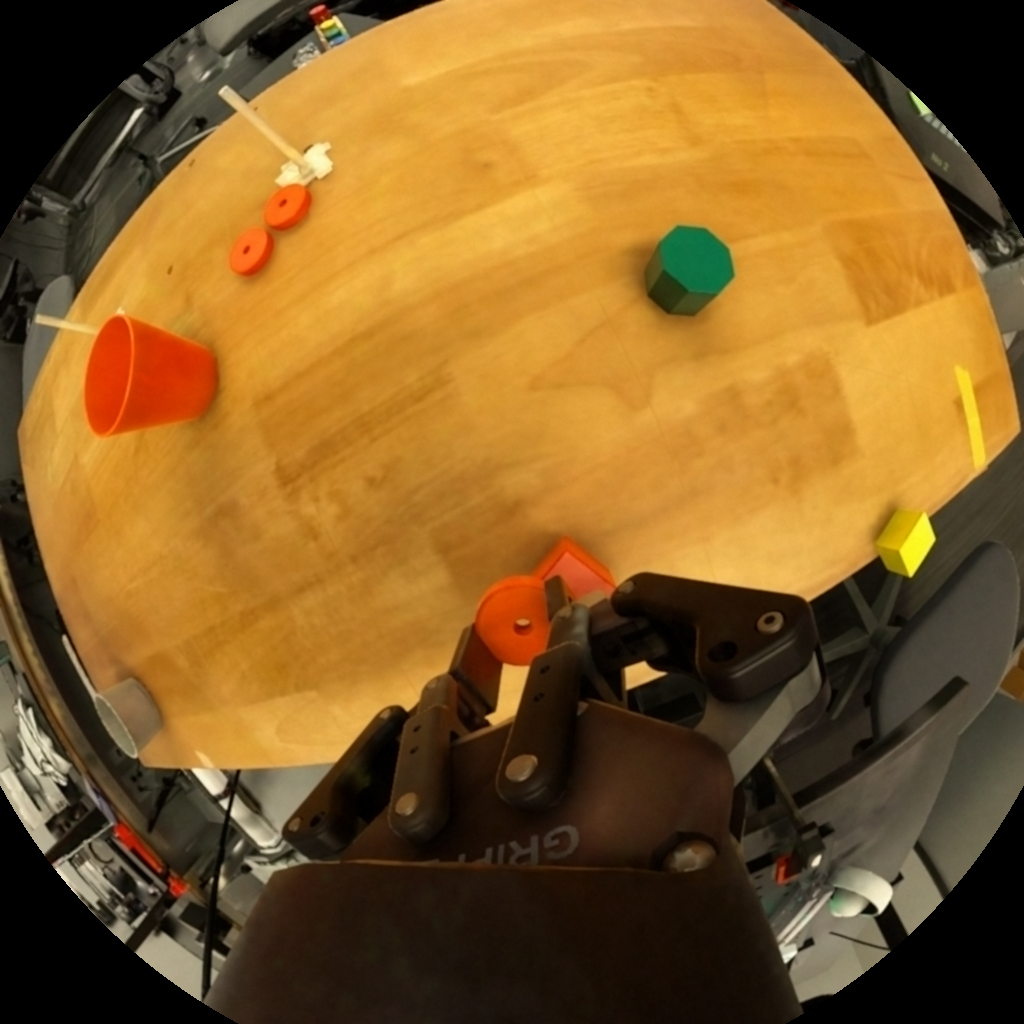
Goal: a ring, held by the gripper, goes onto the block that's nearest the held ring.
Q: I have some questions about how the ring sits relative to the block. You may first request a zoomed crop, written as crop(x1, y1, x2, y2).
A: crop(360, 450, 640, 730)
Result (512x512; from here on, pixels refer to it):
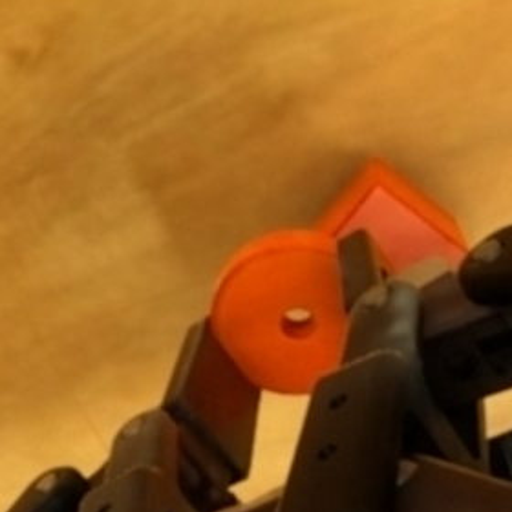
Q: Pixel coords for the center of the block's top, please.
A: [391, 260]
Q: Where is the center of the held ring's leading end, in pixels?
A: [296, 305]
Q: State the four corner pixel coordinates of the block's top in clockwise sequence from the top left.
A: [377, 180], [474, 256], [403, 333], [307, 262]
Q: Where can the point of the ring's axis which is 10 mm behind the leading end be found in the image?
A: [295, 325]
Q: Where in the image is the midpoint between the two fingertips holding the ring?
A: [299, 312]
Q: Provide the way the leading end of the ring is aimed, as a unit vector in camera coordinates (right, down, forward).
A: [0.03, -0.18, 0.98]
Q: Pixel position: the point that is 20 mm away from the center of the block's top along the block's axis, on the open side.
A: [395, 290]
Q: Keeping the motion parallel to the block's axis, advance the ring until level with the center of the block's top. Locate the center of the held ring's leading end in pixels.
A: [304, 263]
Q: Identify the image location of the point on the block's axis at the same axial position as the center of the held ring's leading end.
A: [396, 302]
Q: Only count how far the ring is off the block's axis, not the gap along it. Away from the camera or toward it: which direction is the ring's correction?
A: Toward the camera.
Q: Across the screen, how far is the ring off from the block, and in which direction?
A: 22.6 mm to the left
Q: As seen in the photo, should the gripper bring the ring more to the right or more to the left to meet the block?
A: It should bring it more to the right.
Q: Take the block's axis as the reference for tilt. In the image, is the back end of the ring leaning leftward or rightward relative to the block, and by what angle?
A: Rightward, 4°
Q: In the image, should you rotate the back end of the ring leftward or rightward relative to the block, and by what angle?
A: Leftward, 4°
